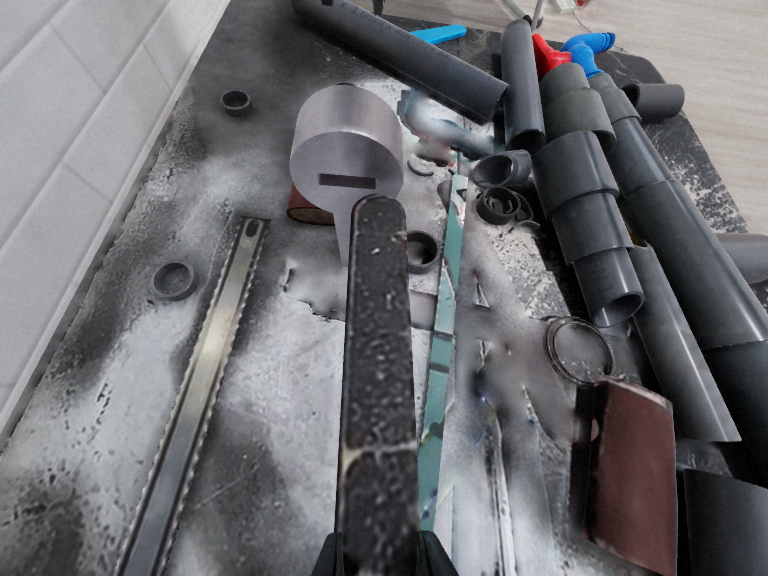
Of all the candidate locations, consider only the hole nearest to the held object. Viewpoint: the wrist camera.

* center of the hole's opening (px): (347, 181)
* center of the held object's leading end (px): (378, 196)
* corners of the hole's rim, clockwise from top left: (316, 172), (377, 178), (376, 189), (318, 184)
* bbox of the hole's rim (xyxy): [316, 172, 377, 189]
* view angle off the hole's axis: 47°
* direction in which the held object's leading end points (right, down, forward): [-0.01, -0.92, 0.40]
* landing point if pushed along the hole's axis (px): (378, 188)
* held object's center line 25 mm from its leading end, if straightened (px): (377, 254)

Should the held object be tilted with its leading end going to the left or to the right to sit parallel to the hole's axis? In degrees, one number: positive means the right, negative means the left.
0

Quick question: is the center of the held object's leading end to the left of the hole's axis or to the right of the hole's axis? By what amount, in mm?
12 mm right

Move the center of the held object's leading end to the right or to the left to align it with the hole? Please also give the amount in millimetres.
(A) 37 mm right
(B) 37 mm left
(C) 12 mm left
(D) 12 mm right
C

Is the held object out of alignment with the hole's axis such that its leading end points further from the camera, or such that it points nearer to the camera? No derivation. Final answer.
further

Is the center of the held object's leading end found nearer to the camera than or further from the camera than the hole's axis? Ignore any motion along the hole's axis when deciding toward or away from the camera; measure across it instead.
further

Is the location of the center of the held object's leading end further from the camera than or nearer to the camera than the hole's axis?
further
